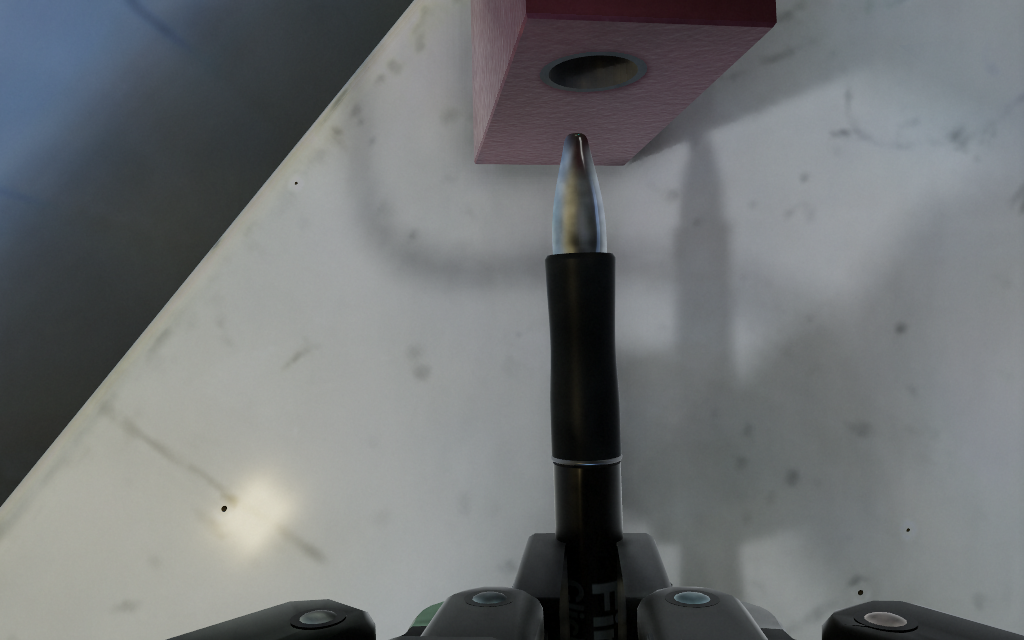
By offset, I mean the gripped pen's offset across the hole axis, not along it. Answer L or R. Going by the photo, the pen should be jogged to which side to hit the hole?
R

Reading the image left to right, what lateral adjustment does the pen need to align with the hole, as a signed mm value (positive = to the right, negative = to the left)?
+3.0 mm

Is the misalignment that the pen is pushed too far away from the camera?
Yes

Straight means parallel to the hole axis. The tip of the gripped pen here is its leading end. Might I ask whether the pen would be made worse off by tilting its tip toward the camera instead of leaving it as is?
Yes

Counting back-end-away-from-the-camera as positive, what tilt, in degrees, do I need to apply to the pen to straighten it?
-4 degrees
